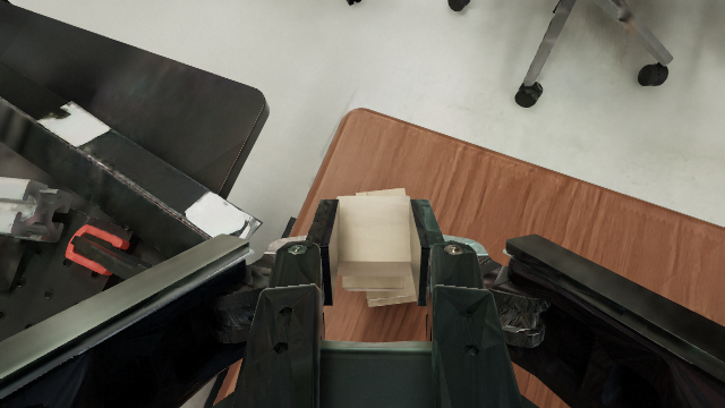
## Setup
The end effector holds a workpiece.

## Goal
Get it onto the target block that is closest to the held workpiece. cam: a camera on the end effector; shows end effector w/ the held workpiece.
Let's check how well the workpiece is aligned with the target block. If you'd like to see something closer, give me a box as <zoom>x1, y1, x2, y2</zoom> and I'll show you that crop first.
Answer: <zoom>280, 150, 440, 310</zoom>
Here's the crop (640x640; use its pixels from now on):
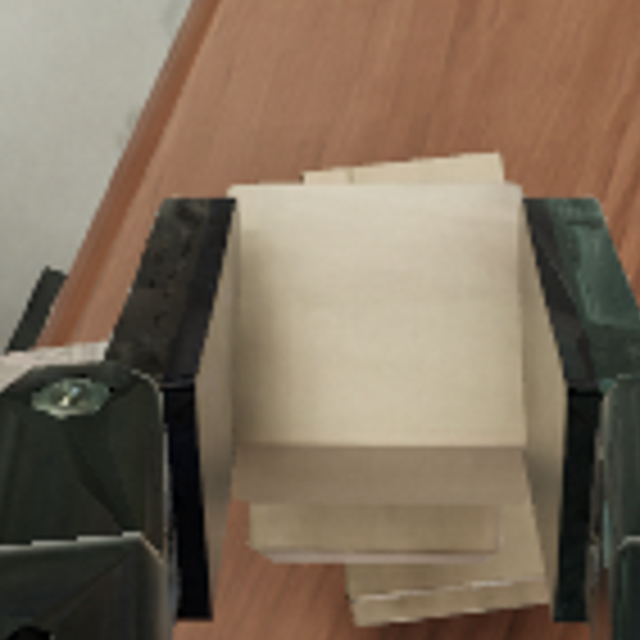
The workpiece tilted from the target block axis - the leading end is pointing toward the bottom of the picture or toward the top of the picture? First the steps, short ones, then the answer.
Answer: Leading end at (376, 374)
10 mm back along its center line: (376, 326)
If it were straight, that would be at (376, 357)
The difference has a component of 31.8 px toward the top of the picture
At about 10.09 px/mm, that's 31.8 / 10.09 = 3.2 mm
Its tail end leans asin(3.2 / 10) = 19° that way, so its leading end points toward the bottom of the picture
Answer: down
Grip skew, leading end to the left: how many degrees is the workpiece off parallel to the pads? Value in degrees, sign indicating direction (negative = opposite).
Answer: 0
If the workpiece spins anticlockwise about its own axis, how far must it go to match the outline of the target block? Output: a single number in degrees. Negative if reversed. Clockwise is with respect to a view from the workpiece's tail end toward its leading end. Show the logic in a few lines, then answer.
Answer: Across its leading end, its midline runs from (231, 375) to (521, 373)
Matched to the target block, that would run from (231, 373) to (521, 375)
So it's rolled about 1° anticlockwise
Answer: -1
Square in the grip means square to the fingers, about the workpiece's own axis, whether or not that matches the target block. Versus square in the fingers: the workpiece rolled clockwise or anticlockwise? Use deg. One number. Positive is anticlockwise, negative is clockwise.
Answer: 1
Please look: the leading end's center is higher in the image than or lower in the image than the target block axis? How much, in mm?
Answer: 1.7 mm higher
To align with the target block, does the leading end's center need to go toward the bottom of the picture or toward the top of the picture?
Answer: down
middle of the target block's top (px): (376, 419)
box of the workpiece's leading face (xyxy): [225, 254, 531, 507]
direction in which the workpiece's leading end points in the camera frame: [0.02, 0.56, 0.83]
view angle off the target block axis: 8°
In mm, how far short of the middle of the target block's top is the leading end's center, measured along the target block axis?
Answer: Can't tell exactly from nearly end-on: probably 10 to 29 mm. A side view would settle it.
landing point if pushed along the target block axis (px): (375, 404)
